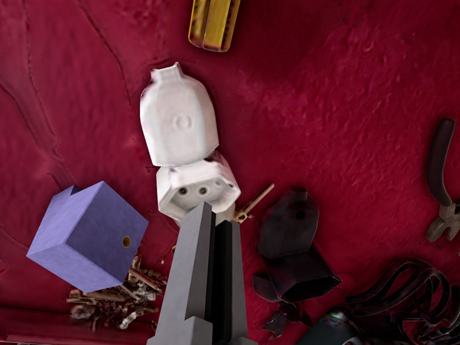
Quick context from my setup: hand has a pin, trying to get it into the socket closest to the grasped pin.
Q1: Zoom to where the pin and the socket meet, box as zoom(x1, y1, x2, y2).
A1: zoom(100, 200, 200, 300)
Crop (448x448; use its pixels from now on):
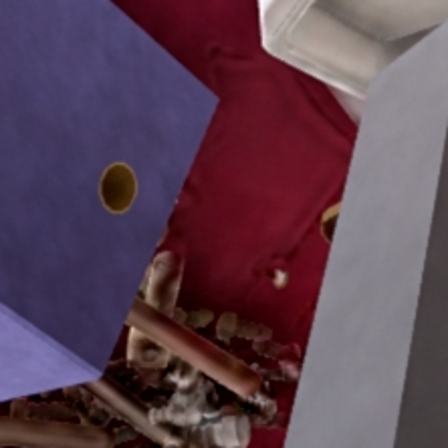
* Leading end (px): (329, 230)
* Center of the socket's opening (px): (118, 187)
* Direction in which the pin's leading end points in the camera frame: [-0.75, 0.49, 0.43]
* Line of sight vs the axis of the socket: 42.6 degrees
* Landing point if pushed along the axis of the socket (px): (185, 268)

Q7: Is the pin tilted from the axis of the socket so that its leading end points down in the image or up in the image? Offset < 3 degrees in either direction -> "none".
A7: Down

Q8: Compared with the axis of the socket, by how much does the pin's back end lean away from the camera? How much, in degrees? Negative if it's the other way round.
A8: -2.5

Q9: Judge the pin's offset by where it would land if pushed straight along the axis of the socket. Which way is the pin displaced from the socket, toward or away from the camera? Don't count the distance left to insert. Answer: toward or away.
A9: away
